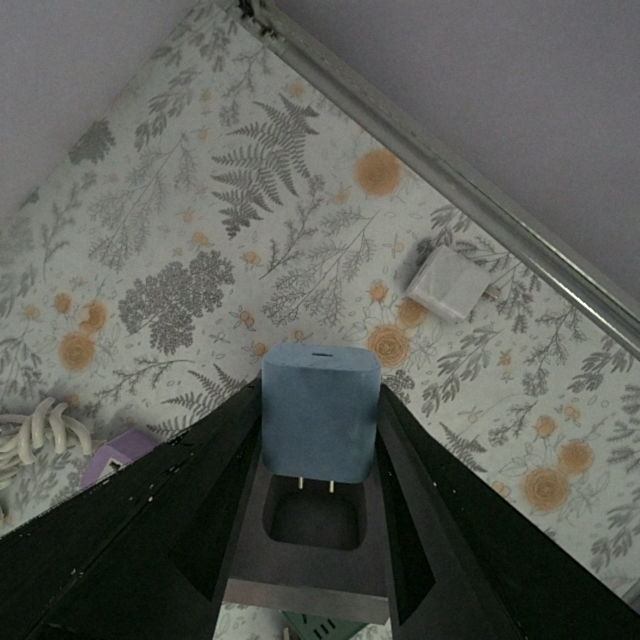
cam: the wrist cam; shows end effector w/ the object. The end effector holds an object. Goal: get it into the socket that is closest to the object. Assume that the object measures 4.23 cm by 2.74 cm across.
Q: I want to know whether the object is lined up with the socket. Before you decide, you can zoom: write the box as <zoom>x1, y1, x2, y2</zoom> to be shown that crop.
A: <zoom>130, 270, 500, 640</zoom>
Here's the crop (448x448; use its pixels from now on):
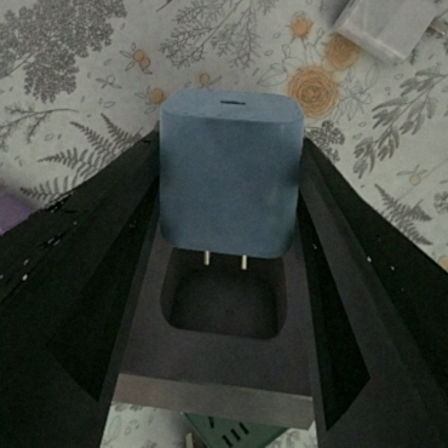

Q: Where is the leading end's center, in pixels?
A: (225, 260)

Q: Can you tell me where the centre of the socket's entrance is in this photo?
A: (225, 278)

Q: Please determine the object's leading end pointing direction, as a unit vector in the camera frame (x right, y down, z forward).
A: [-0.04, 0.98, 0.17]

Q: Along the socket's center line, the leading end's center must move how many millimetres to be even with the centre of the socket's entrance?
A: 19 mm

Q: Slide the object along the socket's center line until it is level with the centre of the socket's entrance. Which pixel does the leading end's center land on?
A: (224, 287)

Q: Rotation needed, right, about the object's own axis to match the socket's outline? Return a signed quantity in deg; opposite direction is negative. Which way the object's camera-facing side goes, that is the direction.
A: 1

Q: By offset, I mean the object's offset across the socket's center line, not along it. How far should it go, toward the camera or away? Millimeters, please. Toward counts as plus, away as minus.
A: -3 mm

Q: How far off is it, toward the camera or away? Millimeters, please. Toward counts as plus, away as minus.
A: +3 mm

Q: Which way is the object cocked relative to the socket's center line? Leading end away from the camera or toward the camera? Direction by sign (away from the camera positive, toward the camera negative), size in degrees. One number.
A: -18

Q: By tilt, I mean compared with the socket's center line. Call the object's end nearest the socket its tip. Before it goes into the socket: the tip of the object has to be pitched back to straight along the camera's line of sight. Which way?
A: Away from the lens

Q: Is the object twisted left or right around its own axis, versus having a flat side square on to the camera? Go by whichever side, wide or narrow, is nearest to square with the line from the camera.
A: Left
